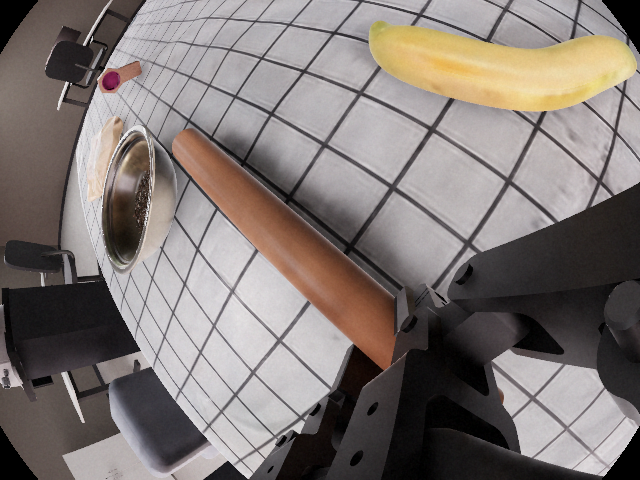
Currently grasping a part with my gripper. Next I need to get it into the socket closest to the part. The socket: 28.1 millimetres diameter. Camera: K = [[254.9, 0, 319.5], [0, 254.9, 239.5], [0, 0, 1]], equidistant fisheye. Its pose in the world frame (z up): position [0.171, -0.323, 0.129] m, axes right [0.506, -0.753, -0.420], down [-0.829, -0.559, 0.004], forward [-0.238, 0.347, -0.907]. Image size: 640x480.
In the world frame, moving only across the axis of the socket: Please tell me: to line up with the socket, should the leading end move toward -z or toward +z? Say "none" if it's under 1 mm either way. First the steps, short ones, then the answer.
Move to the right ≈ -5.1 mm, along [0.77, 0.00, -0.64]
Move toward the bottom of the picture ≈ -25.9 mm, along [-0.64, 0.00, -0.77]
z: -5.1 × -0.64 + -25.9 × -0.77 = 23.2 mm
Final answer: +z
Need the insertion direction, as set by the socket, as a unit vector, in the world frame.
[0.00, 1.00, 0.00]
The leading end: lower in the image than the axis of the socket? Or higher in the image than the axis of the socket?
Lower
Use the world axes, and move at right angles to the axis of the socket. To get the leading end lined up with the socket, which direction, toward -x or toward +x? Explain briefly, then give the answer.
Move to the right ≈ -5.1 mm, along [0.77, 0.00, -0.64]
Move toward the bottom of the picture ≈ -25.9 mm, along [-0.64, 0.00, -0.77]
x: -5.1 × 0.77 + -25.9 × -0.64 = 12.6 mm
Final answer: +x
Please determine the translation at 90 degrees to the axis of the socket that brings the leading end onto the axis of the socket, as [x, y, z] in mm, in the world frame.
[12.6, 0.0, 23.2]
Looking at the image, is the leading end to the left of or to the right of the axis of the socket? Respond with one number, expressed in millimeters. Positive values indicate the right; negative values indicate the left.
5.1
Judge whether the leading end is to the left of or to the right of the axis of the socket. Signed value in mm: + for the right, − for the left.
5.1
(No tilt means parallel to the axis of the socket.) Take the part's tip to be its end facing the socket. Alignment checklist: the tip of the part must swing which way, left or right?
left
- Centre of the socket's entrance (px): (111, 81)
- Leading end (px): (187, 144)
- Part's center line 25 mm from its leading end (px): (200, 157)
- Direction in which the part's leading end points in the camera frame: [-0.71, -0.61, 0.36]
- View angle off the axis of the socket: 11°
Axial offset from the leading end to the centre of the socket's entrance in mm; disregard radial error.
Can't tell exactly from nearly end-on: about 266 to 312 mm. A side view would settle it.
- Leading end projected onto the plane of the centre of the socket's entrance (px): (119, 92)
